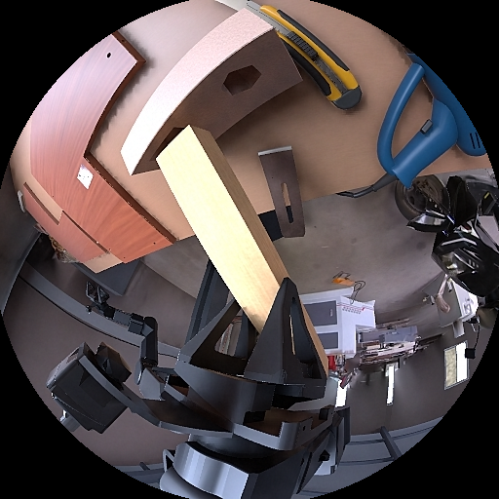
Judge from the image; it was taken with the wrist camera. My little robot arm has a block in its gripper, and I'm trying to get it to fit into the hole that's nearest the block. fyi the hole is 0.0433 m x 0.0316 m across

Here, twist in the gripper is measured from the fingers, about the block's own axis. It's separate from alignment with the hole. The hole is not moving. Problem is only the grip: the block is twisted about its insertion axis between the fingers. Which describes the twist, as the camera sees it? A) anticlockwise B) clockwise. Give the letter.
B
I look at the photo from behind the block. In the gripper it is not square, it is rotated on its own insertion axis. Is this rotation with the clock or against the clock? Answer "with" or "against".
with
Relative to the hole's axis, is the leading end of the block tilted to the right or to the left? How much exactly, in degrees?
0.0°
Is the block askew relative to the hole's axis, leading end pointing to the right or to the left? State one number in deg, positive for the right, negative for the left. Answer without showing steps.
0.0
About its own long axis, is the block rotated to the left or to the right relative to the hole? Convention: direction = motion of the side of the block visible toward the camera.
right
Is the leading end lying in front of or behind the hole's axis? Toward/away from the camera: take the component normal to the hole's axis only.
in front
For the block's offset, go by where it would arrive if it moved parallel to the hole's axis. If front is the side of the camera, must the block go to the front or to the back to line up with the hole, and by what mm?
To the back, 16.1 mm.
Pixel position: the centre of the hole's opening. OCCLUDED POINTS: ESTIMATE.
[174, 144]
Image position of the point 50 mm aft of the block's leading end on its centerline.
[211, 196]
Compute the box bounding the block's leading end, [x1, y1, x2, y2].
[155, 124, 209, 159]
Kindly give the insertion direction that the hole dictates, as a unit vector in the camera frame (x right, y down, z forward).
[-0.48, -0.85, -0.22]
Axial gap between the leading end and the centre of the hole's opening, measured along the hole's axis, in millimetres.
11.9 mm
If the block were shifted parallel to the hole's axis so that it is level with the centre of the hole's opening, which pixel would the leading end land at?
[176, 132]
